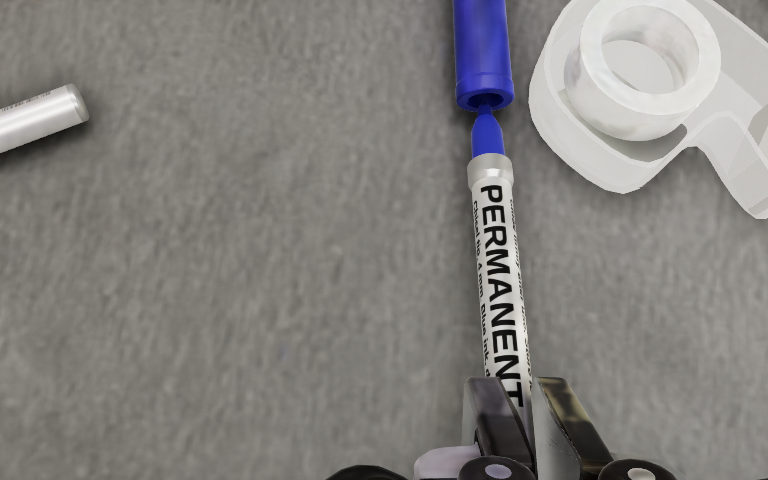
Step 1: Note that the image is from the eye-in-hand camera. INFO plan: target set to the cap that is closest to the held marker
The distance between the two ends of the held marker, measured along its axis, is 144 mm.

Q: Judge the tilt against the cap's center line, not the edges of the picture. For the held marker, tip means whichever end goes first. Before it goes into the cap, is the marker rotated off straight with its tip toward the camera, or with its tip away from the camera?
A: It's rotated with its tip away from the camera.
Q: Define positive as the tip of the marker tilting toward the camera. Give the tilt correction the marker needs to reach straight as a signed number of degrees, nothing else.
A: 20
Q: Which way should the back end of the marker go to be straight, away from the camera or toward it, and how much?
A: Away from the camera, 20 degrees.
